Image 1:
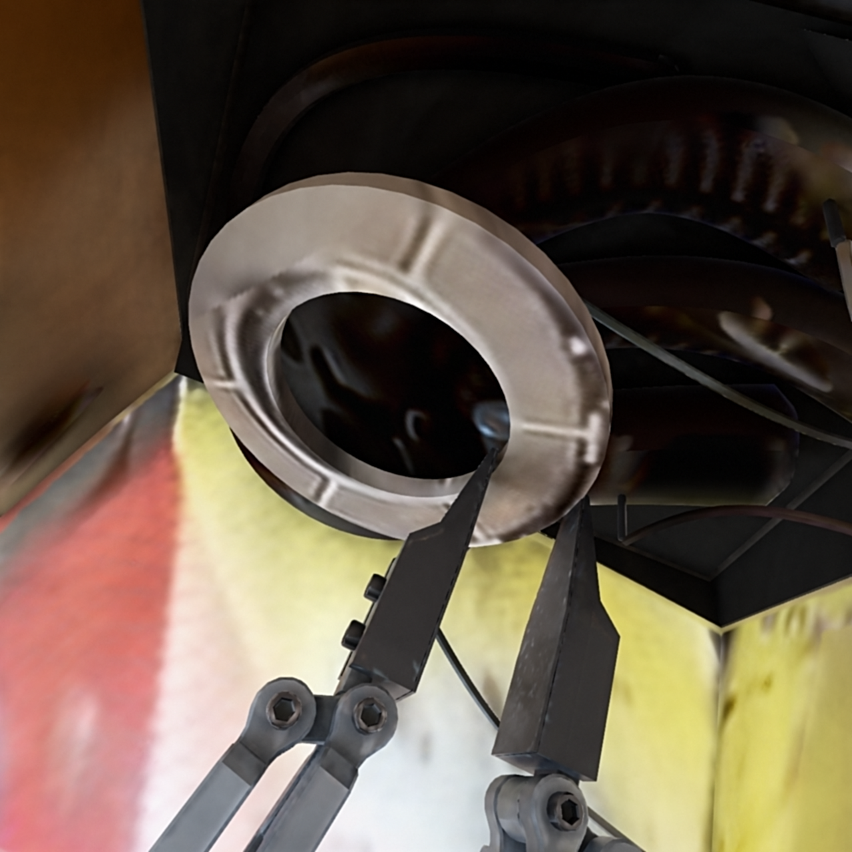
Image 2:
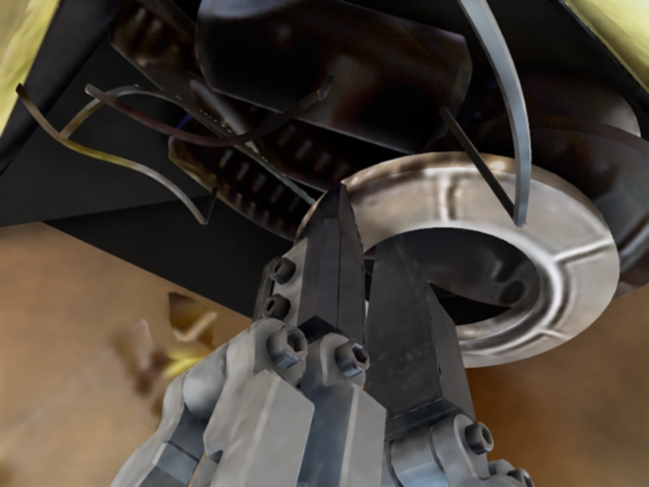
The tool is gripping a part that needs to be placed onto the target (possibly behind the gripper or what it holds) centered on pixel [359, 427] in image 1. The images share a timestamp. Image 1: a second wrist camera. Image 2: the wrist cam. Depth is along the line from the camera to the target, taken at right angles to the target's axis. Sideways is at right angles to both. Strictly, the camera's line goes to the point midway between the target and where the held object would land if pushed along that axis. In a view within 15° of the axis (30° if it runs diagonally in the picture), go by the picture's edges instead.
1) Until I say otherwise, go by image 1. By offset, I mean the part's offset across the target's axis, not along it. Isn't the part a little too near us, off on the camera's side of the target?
Yes
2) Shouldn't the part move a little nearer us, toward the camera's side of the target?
No
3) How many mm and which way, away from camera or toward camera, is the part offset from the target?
25.1 mm toward the camera.
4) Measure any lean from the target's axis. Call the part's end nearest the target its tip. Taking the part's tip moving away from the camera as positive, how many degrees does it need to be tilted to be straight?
11°
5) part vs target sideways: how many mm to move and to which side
2.6 mm, left
